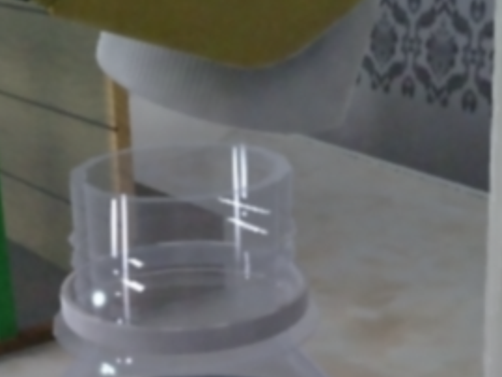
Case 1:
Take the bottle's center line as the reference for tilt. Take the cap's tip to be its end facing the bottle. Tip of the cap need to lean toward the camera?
Yes
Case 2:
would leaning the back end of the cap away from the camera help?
yes
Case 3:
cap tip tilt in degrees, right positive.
-16
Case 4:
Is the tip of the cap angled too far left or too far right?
Too far left
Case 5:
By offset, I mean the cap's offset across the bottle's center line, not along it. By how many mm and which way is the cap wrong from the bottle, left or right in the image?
5.4 mm right
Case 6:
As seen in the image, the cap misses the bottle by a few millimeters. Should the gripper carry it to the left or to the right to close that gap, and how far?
To the left, 5.4 mm
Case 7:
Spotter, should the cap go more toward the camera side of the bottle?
Yes
